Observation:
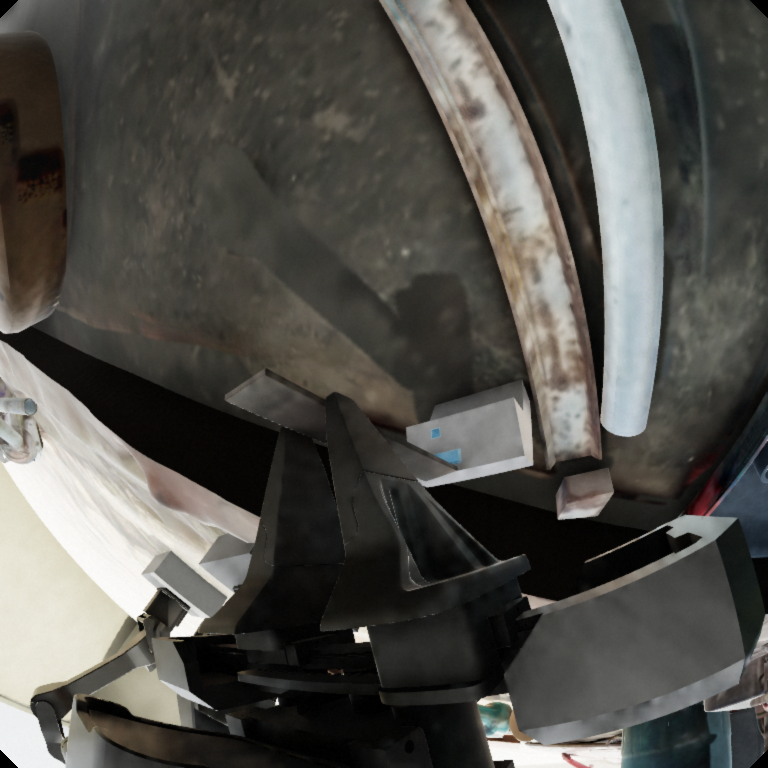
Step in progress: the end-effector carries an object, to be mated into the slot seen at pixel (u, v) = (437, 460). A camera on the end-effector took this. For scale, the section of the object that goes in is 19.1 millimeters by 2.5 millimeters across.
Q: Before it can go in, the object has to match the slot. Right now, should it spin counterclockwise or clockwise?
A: clockwise
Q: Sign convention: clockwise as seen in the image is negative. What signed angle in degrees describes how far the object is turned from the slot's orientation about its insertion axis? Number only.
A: 8.3
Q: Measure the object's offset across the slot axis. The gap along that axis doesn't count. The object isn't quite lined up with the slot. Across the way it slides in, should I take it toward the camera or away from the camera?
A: away
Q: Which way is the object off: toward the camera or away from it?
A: Toward the camera, 7.4 mm.
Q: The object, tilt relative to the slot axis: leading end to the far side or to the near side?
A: near side
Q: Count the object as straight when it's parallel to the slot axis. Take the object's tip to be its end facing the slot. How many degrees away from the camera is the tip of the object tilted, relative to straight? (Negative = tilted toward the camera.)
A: -4.6°
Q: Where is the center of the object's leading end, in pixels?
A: (441, 474)
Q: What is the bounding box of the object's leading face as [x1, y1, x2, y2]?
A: [426, 467, 457, 480]
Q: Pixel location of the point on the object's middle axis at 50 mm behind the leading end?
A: (383, 448)
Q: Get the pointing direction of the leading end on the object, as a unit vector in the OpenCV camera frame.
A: [0.60, 0.40, 0.69]
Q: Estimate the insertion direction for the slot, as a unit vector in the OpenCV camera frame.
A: [0.55, 0.39, 0.74]
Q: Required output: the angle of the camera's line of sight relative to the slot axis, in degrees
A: 28.7 deg
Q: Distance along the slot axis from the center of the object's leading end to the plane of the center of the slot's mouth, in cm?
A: 0.28 cm
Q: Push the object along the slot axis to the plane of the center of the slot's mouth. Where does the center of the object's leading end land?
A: (444, 475)
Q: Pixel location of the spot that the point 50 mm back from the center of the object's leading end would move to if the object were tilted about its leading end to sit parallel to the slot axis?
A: (390, 451)
